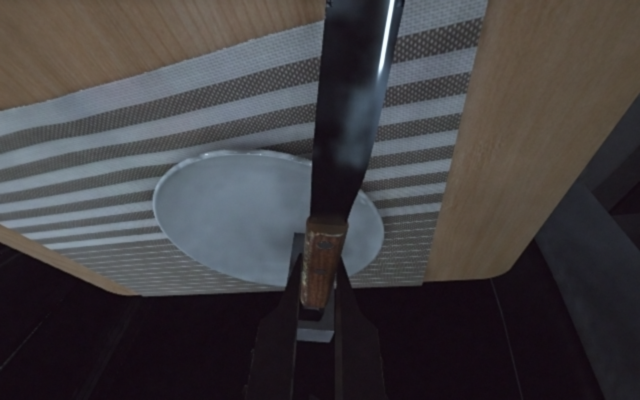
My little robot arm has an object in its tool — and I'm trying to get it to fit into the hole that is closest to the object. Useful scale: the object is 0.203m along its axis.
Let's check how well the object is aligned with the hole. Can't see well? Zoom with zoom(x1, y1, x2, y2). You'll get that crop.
zoom(250, 230, 360, 340)
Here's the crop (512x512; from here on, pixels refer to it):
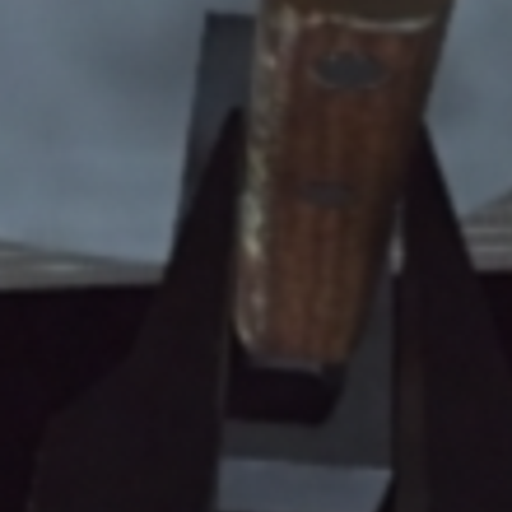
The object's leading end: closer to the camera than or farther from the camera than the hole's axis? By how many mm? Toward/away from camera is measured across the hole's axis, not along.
closer, 0.3 mm
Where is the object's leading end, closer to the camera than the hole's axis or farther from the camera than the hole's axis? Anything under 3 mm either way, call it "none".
none
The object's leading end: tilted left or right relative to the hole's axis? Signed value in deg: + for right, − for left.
0
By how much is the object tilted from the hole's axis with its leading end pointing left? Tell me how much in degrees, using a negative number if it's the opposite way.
0
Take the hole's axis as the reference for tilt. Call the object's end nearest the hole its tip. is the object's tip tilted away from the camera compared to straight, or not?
yes
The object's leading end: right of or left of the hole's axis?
right
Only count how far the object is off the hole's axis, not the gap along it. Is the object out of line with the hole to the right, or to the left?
right
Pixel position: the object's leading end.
(301, 319)
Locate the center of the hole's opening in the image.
(272, 365)
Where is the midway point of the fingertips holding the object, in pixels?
(332, 113)
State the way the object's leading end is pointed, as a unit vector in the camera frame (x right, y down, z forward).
[-0.07, 0.62, 0.78]
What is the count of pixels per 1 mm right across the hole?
6.1
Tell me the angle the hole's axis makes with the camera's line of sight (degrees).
18°
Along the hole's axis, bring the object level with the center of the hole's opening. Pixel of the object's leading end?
(292, 370)
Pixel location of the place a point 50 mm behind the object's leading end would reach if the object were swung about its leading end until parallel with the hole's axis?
(326, 160)
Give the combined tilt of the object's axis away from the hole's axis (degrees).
5°
